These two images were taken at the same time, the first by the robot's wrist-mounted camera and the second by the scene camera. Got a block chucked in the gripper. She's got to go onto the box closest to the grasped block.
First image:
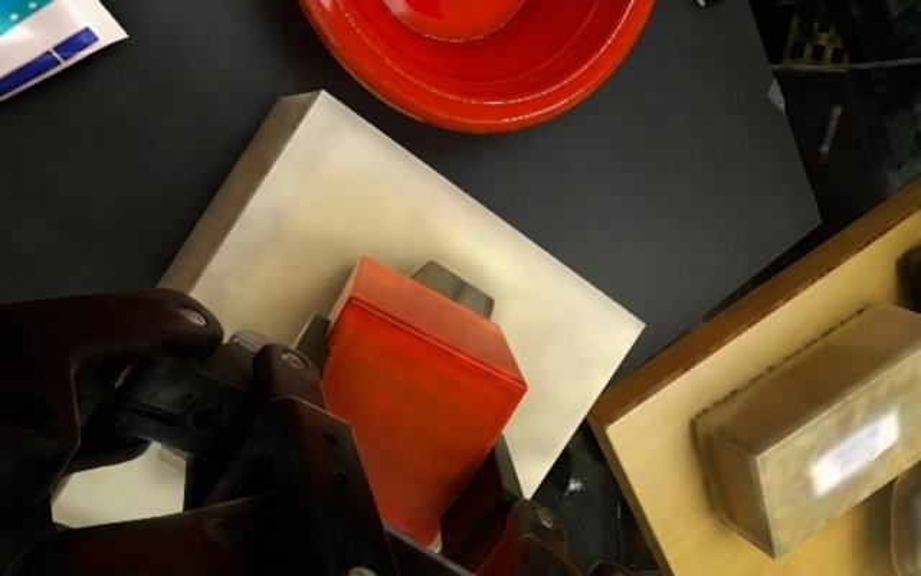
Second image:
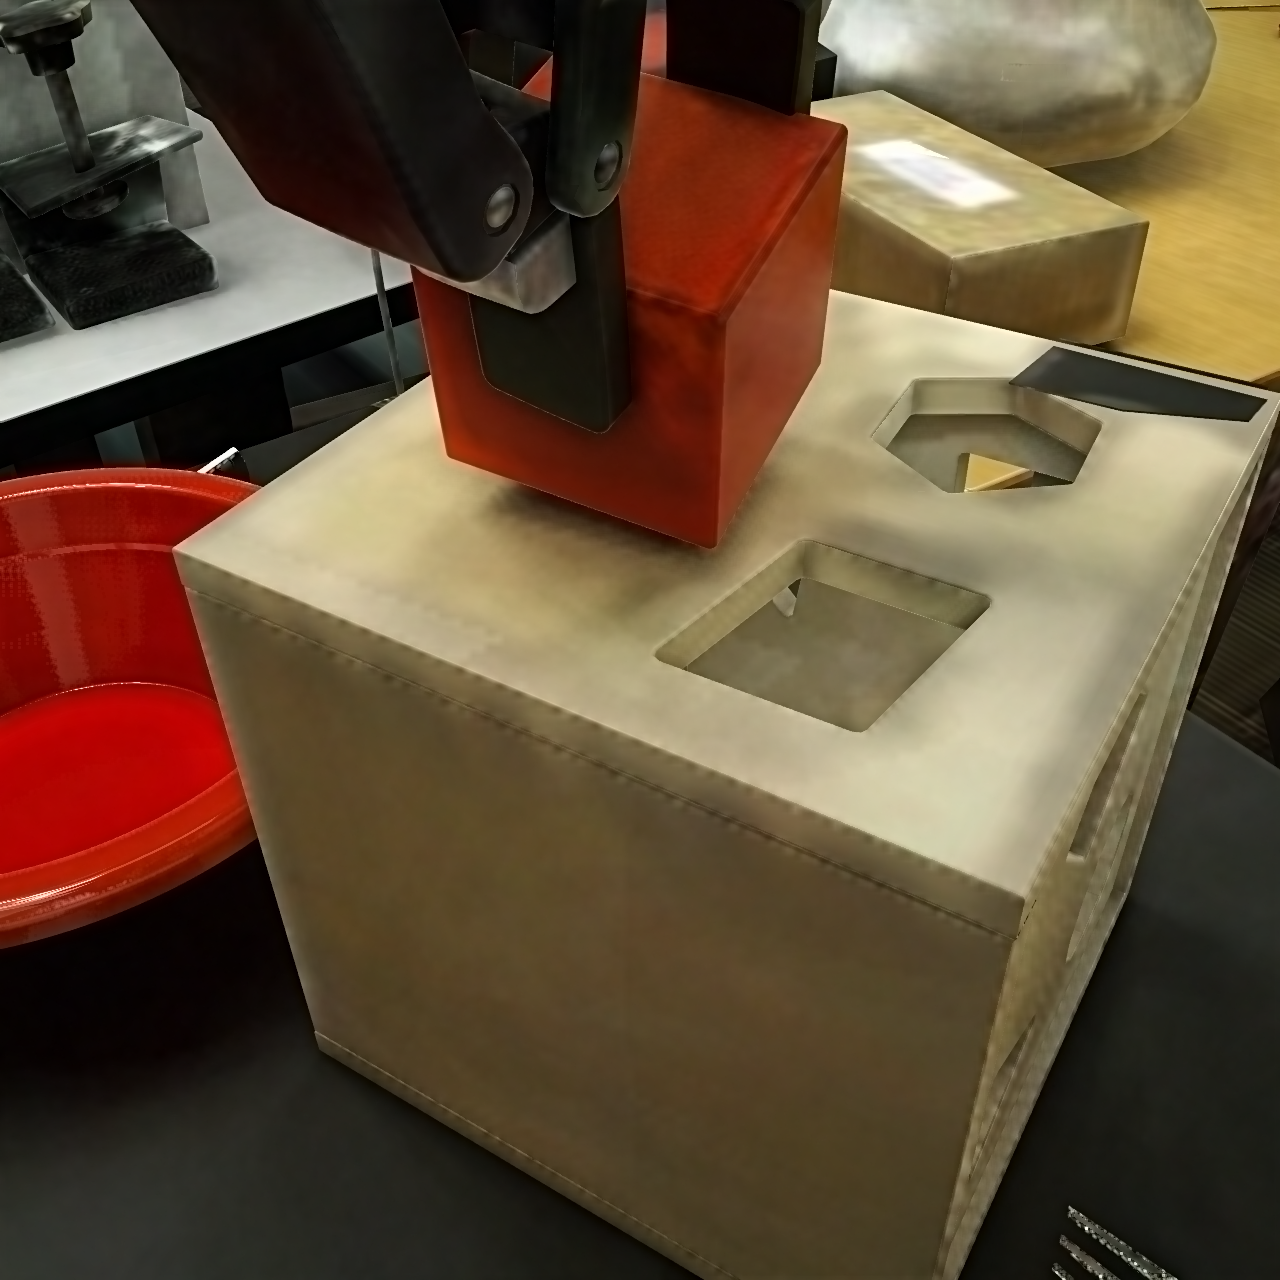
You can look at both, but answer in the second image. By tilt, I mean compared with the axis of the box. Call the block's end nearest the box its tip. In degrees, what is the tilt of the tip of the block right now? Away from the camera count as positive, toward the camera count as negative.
+15°

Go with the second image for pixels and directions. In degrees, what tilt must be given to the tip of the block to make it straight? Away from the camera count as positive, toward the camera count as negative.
-15°

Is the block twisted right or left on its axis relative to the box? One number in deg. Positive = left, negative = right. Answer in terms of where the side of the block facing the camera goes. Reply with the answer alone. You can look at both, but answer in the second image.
-6

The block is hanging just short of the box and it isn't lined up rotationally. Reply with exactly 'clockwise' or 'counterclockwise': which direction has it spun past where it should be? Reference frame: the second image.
counterclockwise

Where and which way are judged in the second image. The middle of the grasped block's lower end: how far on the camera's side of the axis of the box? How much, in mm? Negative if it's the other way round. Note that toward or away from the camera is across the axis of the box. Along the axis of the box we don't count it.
1.6

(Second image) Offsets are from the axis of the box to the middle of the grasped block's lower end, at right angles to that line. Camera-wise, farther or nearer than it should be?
Nearer

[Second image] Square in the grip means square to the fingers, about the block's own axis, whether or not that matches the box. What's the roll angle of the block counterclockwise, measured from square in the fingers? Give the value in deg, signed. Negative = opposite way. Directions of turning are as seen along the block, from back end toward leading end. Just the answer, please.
7

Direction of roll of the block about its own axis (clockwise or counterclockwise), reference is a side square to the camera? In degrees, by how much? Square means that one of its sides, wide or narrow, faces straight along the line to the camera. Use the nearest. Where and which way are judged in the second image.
27 deg clockwise

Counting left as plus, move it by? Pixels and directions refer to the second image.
-21.3 mm

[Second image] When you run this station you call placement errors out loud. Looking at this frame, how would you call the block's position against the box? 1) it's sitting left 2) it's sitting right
1
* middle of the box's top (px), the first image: (385, 409)
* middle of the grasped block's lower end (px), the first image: (394, 358)
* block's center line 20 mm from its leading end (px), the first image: (393, 385)
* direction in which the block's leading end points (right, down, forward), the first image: [-0.08, -0.25, 0.97]
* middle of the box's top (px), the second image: (764, 464)
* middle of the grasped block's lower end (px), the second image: (637, 410)
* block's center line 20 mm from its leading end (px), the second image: (635, 317)
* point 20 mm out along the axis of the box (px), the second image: (768, 358)
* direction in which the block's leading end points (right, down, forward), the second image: [0.02, 0.58, 0.81]
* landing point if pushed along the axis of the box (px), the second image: (639, 468)
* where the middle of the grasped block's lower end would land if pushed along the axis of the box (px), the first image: (385, 346)
